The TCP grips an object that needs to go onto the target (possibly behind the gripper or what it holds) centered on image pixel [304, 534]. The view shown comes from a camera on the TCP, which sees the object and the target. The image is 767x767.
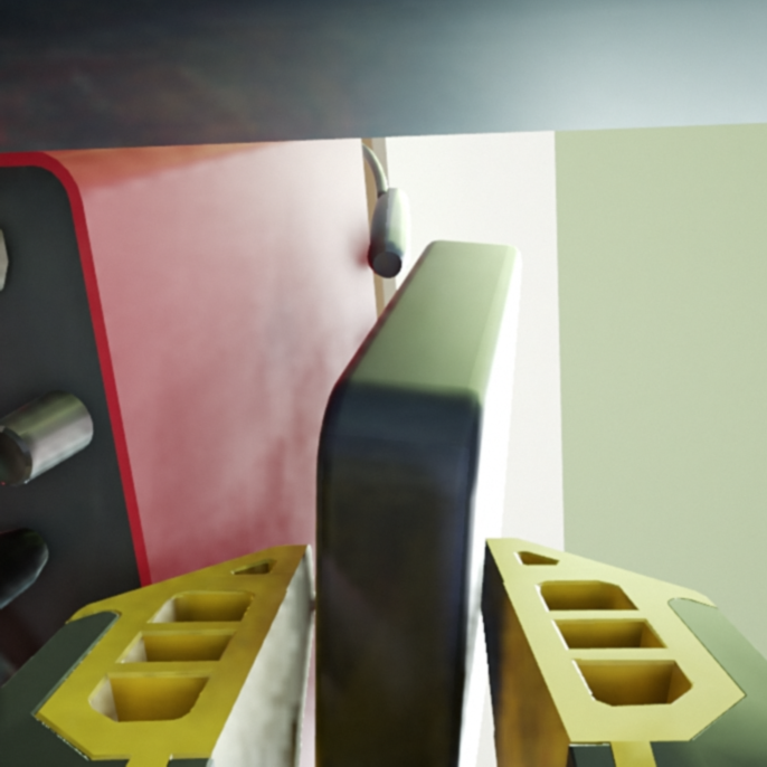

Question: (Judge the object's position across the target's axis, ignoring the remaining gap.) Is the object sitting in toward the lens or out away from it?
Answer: in
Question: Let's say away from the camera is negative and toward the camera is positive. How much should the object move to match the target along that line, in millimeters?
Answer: -6 mm
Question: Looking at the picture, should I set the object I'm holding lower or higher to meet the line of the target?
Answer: higher
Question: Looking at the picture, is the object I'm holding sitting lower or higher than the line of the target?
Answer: lower
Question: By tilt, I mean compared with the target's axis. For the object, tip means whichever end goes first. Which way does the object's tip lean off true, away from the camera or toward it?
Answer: Toward
